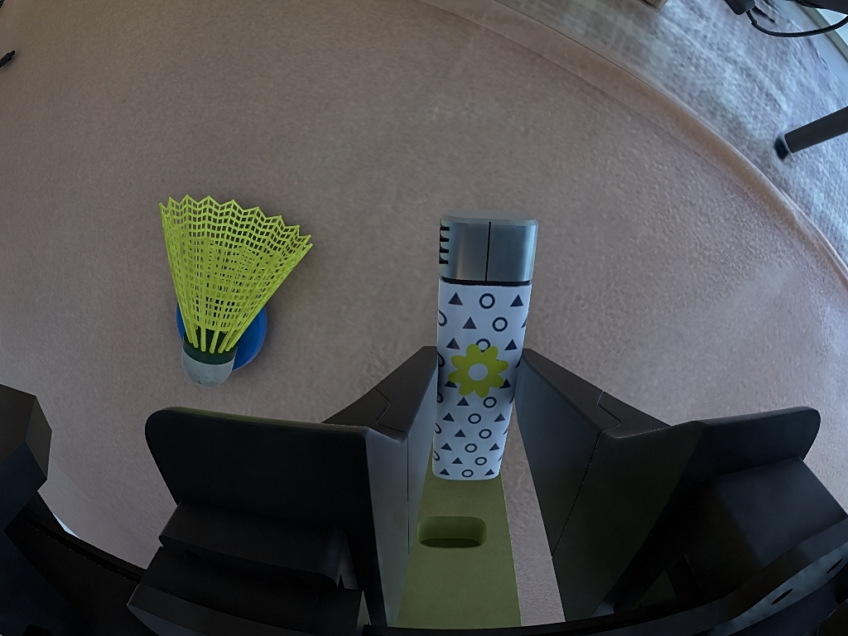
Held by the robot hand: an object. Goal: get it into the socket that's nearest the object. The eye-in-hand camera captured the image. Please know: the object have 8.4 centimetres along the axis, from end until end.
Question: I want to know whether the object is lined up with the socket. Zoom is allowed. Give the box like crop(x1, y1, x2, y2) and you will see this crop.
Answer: crop(300, 220, 690, 610)
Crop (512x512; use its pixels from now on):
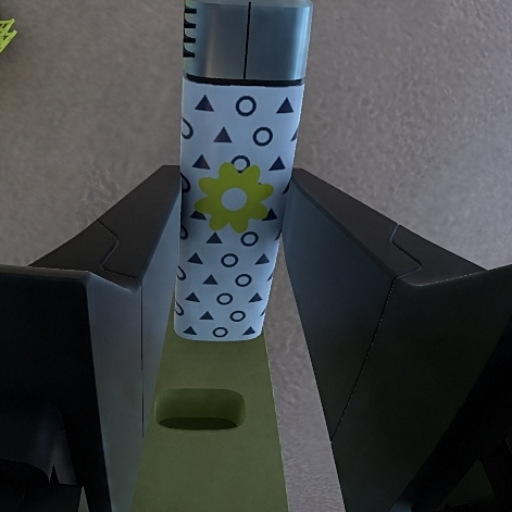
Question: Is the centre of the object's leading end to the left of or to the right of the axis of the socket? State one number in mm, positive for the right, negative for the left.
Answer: +2.0
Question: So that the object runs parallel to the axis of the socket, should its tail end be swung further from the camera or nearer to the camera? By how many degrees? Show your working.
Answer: If it were straight, the object would be seen about 41° from end-on
It's seen about 41° from end-on
Its tail end leans 41 - 41 = 0°
Final answer: 0°
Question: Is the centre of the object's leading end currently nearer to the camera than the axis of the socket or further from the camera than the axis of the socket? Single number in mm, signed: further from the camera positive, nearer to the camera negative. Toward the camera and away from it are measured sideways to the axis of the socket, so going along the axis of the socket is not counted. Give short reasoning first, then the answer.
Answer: Leading end at x=217, y=325, socket at x=200, y=408
Gap along the axis ≈ 17.5 mm
Pushed straight in, it lands at x=212, y=364
Its miss has a component of 45.0 px further from the camera
Scale that way ≈ 2.93 px/mm
Offset = 45.0 / 2.93 = 15.4 mm
Final answer: +15.4
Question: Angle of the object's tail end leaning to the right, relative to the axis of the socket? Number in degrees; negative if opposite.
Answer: 0
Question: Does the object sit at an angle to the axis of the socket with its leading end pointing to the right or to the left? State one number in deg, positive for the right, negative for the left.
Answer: 0
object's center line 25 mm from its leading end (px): x=226, y=254
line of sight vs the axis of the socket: 32°
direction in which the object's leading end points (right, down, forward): [-0.01, 0.89, 0.46]
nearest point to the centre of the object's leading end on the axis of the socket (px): x=204, y=371
